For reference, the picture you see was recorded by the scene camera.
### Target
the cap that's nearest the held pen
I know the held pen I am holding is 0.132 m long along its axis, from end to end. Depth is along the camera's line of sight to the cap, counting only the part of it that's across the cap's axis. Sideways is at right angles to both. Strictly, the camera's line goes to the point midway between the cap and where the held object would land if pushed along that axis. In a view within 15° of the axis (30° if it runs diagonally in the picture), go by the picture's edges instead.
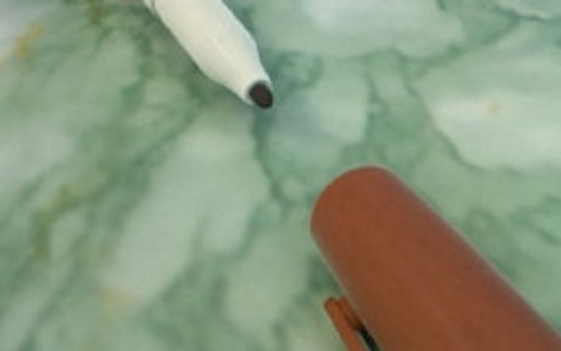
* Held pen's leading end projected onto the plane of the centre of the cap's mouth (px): x=352, y=207
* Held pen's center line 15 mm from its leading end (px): x=223, y=49

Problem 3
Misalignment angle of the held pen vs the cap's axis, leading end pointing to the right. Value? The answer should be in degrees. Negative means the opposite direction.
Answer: 0
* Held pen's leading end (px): x=269, y=105
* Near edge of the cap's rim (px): x=334, y=183

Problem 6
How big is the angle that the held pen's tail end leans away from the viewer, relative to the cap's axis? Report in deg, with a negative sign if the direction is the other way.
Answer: -3
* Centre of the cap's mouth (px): x=355, y=208
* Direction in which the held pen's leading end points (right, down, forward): [0.40, 0.48, -0.78]
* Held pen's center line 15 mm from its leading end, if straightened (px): x=226, y=52
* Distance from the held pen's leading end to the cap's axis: 0.4 mm
